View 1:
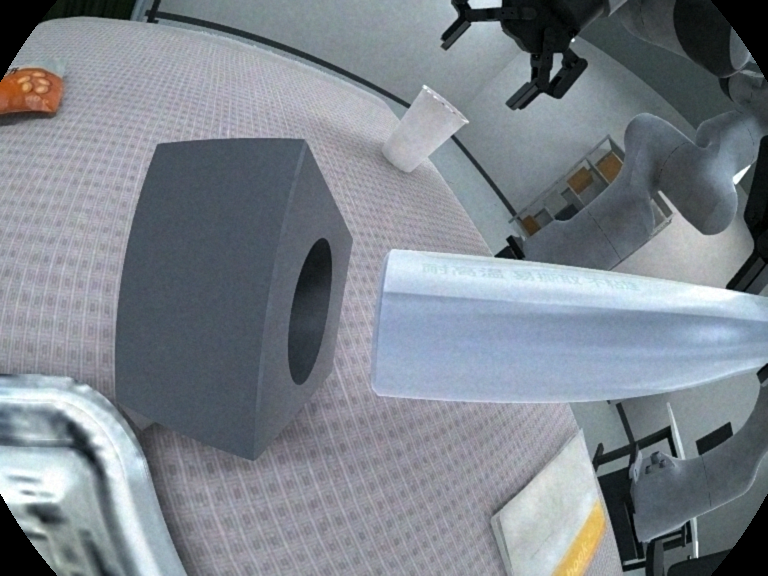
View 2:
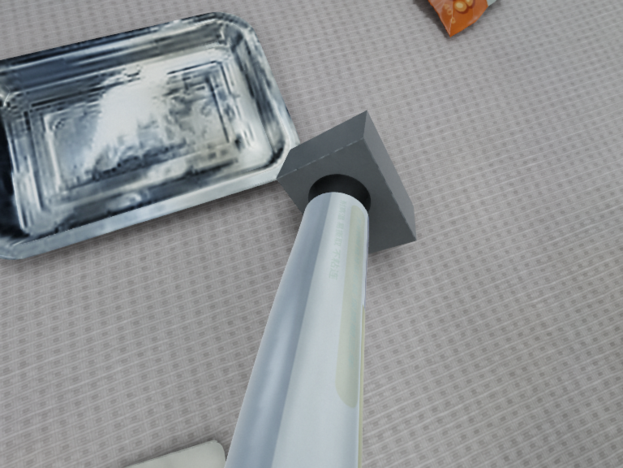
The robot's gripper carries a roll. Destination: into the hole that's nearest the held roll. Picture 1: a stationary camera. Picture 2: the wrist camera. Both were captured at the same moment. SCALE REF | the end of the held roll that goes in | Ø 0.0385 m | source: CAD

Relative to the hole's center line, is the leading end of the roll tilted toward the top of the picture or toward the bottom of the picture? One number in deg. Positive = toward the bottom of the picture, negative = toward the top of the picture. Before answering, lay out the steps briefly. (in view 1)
Leading end at (380, 321)
50 mm back along its center line: (556, 332)
If it were straight, that would be at (549, 345)
The difference has a component of 13.4 px toward the top of the picture
At about 3.48 px/mm, that's 13.4 / 3.48 = 3.9 mm
Its tail end leans asin(3.9 / 50) = 4° that way, so its leading end points toward the bottom of the picture
=> 4
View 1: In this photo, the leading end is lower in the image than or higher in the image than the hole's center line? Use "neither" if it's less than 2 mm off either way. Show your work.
Leading end at (380, 321), hole at (313, 311)
Gap along the axis ≈ 17.9 mm
Pushed straight in, it lands at (314, 310)
Its miss has a component of 0.8 px toward the top of the picture
Scale that way ≈ 3.73 px/mm
Offset = 0.8 / 3.73 = 0.2 mm
=> neither
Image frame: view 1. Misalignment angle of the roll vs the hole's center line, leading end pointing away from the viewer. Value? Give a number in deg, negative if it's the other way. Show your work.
Leading end at (380, 321)
50 mm back along its center line: (556, 332)
If it were straight, that would be at (549, 345)
The difference has a component of 6.3 px toward the viewer
At about 1.77 px/mm, that's 6.3 / 1.77 = 3.6 mm
Its tail end leans asin(3.6 / 50) = 4° that way, so its leading end points away from the viewer
=> 4
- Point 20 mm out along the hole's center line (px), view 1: (387, 324)
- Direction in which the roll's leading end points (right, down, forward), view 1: [-0.99, -0.07, 0.08]
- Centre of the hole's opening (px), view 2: (339, 201)
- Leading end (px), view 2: (335, 219)
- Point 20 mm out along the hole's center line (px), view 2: (335, 221)
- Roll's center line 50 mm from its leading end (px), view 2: (326, 278)
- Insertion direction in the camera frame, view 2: [0.18, -0.67, 0.72]
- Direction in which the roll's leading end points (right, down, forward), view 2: [0.15, -0.59, 0.79]
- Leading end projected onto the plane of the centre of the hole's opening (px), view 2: (339, 201)
